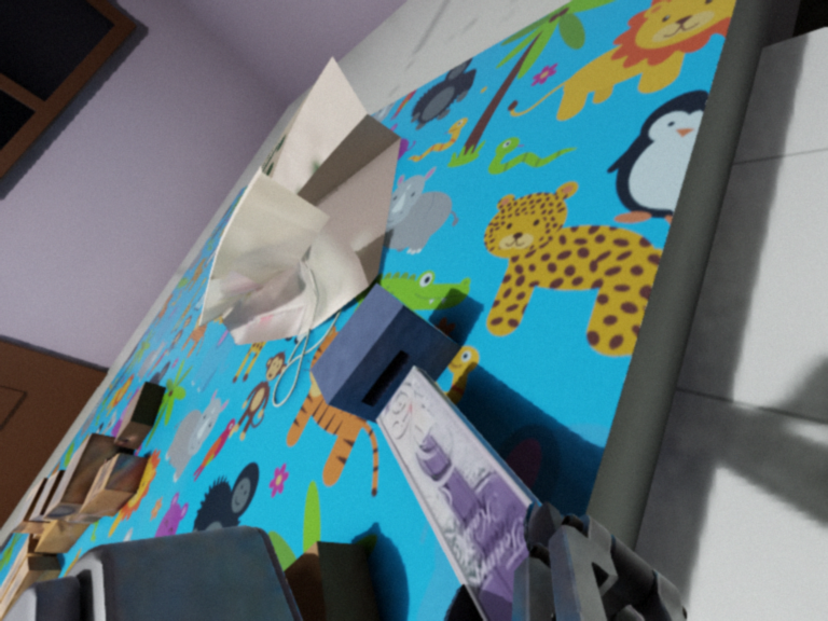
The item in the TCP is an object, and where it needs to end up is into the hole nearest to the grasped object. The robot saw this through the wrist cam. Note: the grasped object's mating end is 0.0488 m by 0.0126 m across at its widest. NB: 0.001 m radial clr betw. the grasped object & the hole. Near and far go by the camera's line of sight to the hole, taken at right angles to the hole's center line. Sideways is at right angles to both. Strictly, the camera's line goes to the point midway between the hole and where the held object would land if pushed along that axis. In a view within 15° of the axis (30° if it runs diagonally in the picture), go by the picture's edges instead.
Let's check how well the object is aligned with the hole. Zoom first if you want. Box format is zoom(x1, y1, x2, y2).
zoom(270, 261, 630, 621)
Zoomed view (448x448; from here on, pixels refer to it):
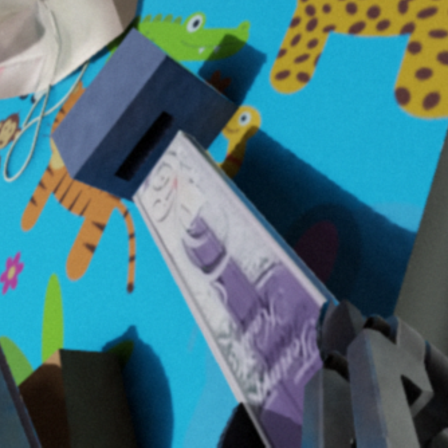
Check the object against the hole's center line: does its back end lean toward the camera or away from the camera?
Toward
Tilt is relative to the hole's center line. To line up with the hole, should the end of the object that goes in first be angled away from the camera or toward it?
toward
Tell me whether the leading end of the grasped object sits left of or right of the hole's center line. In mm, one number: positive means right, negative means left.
+1
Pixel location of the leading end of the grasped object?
[162, 166]
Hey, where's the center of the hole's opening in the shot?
[145, 146]
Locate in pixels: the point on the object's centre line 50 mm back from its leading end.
[200, 222]
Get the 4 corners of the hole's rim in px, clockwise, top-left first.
[162, 110], [177, 119], [129, 182], [113, 175]
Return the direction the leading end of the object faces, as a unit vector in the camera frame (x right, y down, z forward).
[-0.41, -0.35, 0.84]
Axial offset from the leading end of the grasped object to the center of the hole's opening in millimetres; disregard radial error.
23 mm
